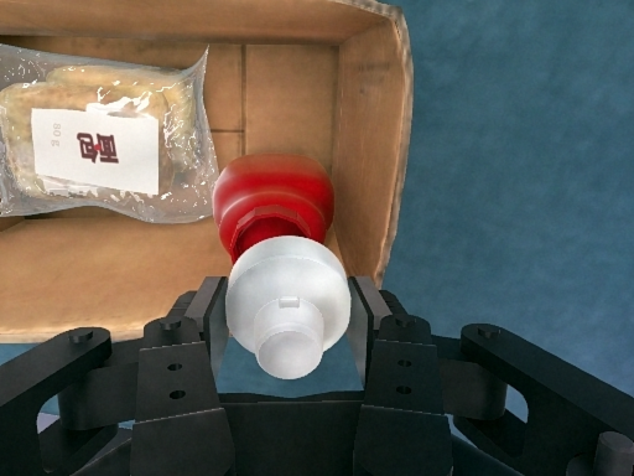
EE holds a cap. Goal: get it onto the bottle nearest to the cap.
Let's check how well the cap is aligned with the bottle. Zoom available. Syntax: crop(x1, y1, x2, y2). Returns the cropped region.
crop(180, 140, 420, 380)
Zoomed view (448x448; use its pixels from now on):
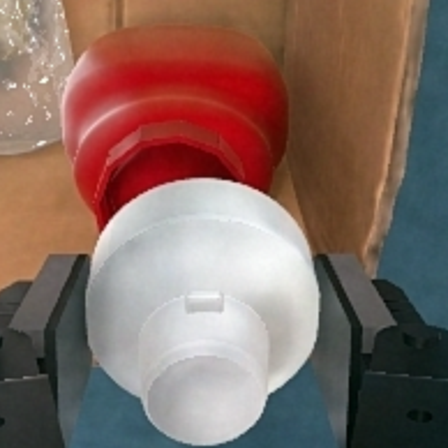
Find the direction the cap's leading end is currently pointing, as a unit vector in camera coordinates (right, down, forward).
[-0.06, -0.45, 0.89]
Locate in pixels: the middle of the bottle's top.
(172, 211)
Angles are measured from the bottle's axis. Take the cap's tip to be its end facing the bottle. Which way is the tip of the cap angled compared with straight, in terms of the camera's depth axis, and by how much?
Toward the camera, 7°
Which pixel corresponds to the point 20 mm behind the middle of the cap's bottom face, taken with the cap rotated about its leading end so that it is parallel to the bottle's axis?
(204, 327)
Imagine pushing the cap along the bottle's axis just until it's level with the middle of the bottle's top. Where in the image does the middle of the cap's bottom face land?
(200, 208)
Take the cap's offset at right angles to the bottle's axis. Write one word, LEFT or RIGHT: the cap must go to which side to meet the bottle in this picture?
LEFT
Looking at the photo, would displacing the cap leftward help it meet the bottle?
Yes
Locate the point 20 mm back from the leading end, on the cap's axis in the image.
(203, 339)
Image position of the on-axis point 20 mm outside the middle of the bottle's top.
(171, 247)
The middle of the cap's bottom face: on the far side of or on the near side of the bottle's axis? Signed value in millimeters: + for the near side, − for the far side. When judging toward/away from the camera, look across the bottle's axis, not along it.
0.6
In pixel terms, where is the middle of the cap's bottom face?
(202, 275)
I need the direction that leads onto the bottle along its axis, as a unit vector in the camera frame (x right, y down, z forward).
[-0.07, -0.34, 0.94]
